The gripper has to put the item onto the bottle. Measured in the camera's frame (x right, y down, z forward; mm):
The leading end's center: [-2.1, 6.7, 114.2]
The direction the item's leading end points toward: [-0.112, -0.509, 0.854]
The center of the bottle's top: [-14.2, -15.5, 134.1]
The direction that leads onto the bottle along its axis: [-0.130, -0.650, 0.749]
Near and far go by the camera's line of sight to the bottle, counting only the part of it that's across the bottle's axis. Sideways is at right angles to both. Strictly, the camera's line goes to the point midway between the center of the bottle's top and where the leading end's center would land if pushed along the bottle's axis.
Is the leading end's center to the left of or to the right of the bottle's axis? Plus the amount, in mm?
right, 7.9 mm
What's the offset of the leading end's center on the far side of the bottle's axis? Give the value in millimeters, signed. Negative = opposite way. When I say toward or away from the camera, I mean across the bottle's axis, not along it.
4.2
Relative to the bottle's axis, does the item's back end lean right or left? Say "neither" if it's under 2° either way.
neither
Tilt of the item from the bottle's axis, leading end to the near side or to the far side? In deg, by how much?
far side, 10°
